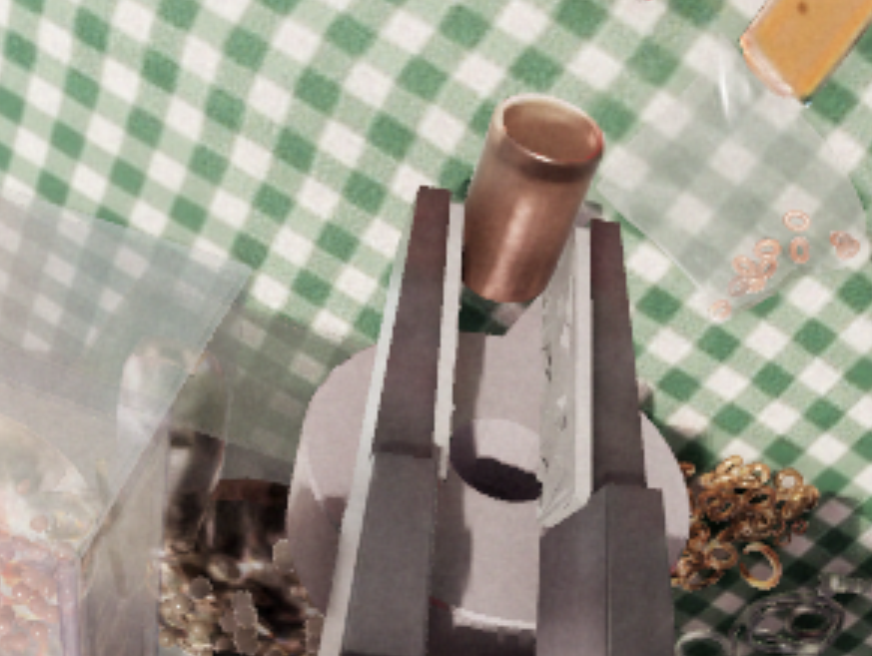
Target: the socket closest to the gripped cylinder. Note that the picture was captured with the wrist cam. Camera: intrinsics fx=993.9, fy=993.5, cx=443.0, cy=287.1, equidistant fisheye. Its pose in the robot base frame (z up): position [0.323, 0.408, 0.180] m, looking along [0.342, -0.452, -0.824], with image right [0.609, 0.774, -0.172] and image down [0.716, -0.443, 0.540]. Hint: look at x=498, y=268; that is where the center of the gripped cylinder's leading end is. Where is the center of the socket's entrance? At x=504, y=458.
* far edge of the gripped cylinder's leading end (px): x=511, y=237
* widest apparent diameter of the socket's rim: 116 px
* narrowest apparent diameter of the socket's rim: 78 px
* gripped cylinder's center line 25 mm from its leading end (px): x=549, y=131
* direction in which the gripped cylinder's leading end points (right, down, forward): [-0.22, 0.69, 0.69]
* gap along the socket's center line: 29.8 mm
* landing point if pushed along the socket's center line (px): x=448, y=417
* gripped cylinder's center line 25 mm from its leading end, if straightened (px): x=548, y=115
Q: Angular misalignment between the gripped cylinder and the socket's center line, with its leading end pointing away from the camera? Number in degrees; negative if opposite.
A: 9.2
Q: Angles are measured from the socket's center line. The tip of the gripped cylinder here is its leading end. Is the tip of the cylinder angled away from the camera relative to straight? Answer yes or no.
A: yes
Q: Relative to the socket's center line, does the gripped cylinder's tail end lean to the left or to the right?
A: right
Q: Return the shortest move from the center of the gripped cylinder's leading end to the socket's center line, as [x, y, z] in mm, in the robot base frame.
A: [8.0, 6.2, 5.5]
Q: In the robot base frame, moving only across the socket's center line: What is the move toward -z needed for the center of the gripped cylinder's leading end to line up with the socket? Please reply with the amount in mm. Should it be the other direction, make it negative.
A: -5.5
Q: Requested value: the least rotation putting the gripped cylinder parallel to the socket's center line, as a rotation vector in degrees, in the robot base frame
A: [-7, -6, 1]
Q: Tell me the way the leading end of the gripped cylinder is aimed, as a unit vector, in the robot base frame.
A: [0.59, -0.79, -0.16]
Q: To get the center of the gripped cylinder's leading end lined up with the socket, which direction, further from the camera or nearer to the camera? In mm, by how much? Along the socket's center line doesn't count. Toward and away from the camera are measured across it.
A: nearer, 4.6 mm
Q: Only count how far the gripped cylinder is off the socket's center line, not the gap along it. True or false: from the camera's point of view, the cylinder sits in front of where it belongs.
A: False
